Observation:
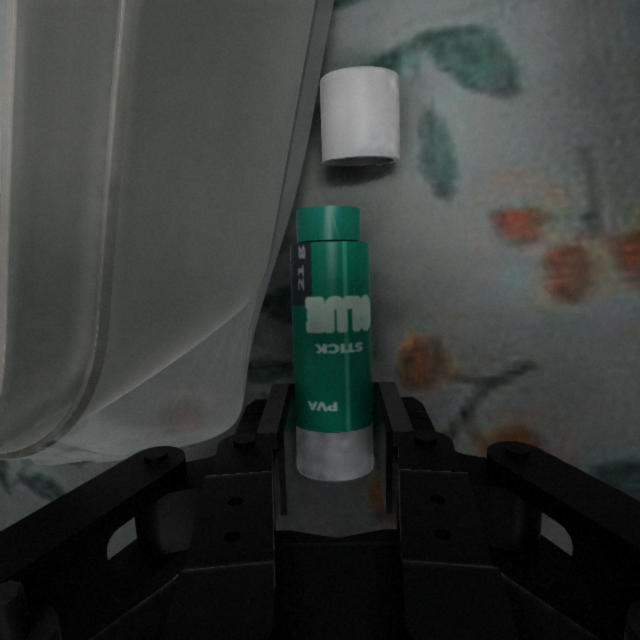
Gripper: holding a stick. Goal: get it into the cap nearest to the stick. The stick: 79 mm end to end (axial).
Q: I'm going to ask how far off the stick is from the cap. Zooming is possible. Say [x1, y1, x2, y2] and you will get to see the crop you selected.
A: [60, 50, 430, 420]
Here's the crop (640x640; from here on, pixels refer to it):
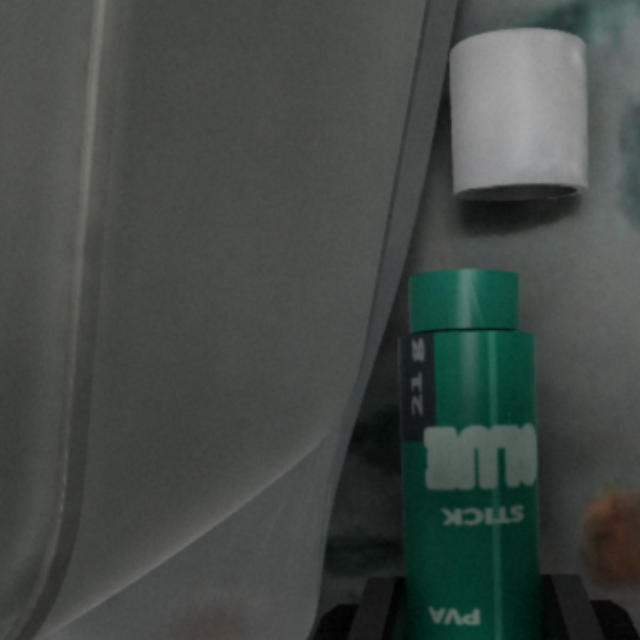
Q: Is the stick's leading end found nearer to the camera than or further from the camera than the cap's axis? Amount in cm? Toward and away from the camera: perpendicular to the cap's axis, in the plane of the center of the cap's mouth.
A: Unclear from this view: probably between 1.40 cm nearer and 0.40 cm nearer. I'd look again from closer, or from another side.
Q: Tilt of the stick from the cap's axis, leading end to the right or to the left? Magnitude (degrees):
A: 0 degrees
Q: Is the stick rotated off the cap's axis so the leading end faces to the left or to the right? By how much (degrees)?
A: 0 degrees
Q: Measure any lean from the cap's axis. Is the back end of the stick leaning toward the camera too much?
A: Yes
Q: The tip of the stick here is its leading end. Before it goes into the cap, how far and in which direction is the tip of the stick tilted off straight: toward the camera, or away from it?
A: 7° away from the camera
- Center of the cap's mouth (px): x=520, y=193
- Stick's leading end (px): x=464, y=277
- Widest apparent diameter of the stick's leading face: 111 px
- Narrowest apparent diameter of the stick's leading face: 17 px
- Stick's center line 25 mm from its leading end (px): x=467, y=420
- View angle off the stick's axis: 81 degrees
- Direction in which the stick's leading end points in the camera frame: [-0.03, -1.00, -0.06]
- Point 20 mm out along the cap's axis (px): x=522, y=305
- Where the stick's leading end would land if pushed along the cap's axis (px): x=461, y=188
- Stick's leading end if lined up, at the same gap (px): x=521, y=277
